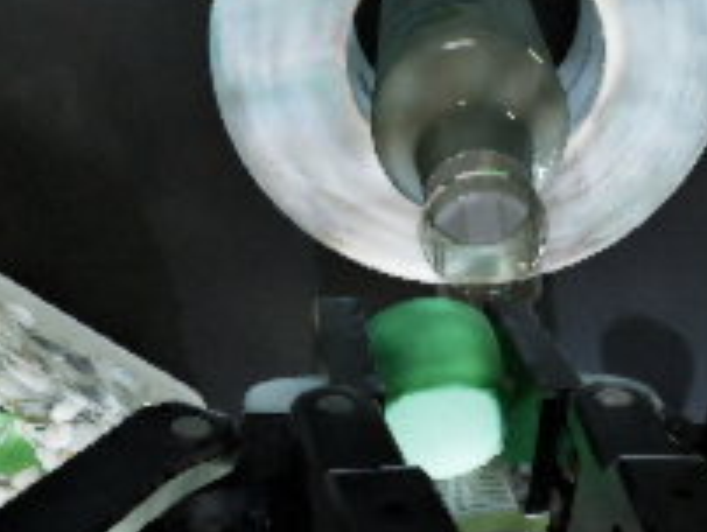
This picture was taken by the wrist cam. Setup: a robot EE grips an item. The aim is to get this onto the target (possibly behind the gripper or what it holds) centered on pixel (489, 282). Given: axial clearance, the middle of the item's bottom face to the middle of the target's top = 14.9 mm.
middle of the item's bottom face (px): x=422, y=352
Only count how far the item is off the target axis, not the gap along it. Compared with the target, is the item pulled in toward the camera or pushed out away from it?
Pushed out
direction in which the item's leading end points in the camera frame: [0.01, -0.48, 0.88]
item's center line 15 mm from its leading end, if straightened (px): x=422, y=410
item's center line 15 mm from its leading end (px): x=435, y=417
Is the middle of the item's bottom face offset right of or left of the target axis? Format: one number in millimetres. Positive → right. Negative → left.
-12.1
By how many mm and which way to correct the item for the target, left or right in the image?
12.1 mm right
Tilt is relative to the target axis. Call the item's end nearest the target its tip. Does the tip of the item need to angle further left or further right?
Further right
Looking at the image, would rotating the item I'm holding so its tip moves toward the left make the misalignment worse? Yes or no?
Yes
